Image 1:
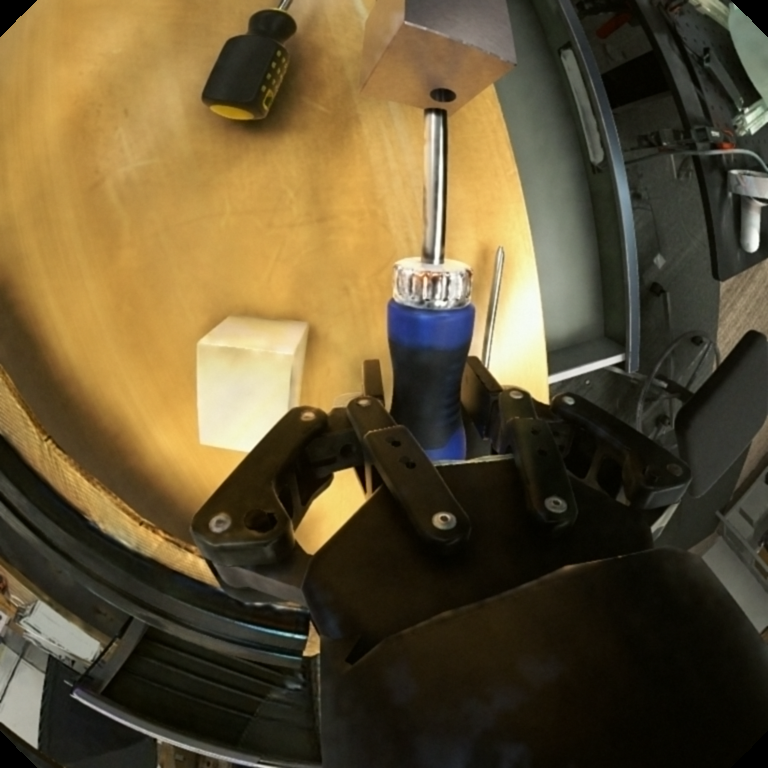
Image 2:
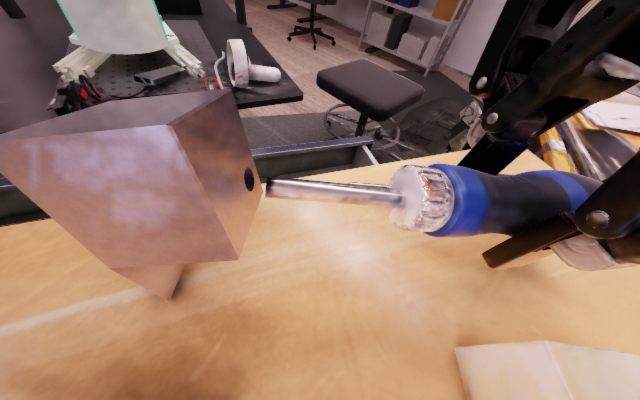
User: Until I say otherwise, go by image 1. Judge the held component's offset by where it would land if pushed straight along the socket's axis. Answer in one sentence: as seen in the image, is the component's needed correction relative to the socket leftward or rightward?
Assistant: Its needed correction is rightward.

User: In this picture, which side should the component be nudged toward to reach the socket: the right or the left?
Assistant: It should be nudged toward the right.

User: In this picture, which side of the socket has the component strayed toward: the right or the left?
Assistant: It has strayed toward the left.

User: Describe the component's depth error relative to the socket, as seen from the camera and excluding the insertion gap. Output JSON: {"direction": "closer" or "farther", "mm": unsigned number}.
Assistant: {"direction": "farther", "mm": 2}

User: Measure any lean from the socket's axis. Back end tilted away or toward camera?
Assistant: away

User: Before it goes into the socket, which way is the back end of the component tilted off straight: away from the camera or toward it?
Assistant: The back end is tilted 19° away from the camera.
